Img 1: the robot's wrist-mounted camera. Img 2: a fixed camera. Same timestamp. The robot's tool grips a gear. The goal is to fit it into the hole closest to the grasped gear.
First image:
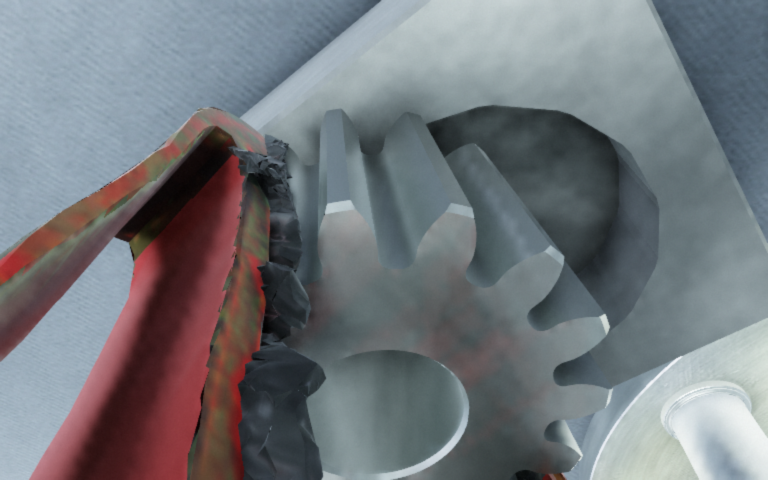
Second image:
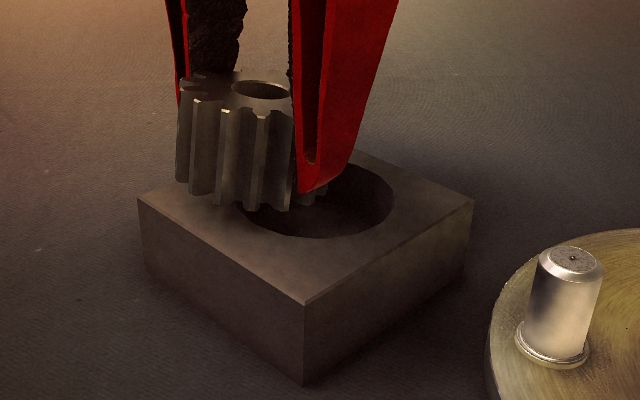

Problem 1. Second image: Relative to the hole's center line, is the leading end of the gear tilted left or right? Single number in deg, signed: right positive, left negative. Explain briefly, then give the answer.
Leading end at (252, 178)
20 mm back along its center line: (259, 110)
If it were straight, that would be at (250, 111)
The difference has a component of 8.4 px right
At about 3.82 px/mm, that's 8.4 / 3.82 = 2.2 mm
Its rear end leans asin(2.2 / 20) = 6° that way, so its leading end points left
Answer: -6
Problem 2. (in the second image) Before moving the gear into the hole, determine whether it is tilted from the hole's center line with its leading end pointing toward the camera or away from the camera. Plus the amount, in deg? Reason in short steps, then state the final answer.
If it were straight, the gear would be seen about 62° from end-on
It's seen about 66° from end-on
Its rear end leans 66 - 62 = 4° away from the camera, so its leading end points toward the camera
Answer: toward, 4°
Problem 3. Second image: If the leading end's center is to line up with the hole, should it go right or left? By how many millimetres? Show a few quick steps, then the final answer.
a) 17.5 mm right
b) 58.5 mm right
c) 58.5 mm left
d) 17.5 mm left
Leading end at (252, 178), hole at (314, 194)
Gap along the axis ≈ 4.7 mm
Pushed straight in, it lands at (252, 193)
Its miss has a component of 62.6 px left
Scale that way ≈ 3.57 px/mm
Offset = 62.6 / 3.57 = 17.5 mm
Answer: a
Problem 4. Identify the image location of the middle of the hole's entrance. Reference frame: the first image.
(490, 264)
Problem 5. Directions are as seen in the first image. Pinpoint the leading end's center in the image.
(362, 268)
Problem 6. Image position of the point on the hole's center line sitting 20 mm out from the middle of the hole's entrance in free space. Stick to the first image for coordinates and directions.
(517, 370)
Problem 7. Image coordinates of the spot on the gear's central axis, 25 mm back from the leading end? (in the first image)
(380, 414)
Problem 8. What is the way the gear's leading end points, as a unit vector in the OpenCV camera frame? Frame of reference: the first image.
[-0.09, -0.47, 0.88]
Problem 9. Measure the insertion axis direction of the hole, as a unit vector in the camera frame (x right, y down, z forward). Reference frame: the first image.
[0.02, -0.53, 0.85]
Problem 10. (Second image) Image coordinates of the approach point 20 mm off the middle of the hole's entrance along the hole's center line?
(316, 129)
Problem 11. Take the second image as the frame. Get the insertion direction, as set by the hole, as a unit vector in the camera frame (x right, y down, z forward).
[-0.03, 0.86, 0.50]
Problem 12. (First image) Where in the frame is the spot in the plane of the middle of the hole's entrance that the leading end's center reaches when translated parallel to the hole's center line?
(364, 249)
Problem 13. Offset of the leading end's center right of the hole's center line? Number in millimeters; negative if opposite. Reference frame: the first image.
-17.0
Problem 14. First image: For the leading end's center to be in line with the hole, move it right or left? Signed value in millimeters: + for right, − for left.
17.0
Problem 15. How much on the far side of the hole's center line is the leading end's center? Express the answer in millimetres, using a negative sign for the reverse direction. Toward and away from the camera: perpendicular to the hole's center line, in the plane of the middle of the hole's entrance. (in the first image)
-4.1
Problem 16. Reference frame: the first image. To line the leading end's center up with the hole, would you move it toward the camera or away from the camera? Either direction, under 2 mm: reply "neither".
away
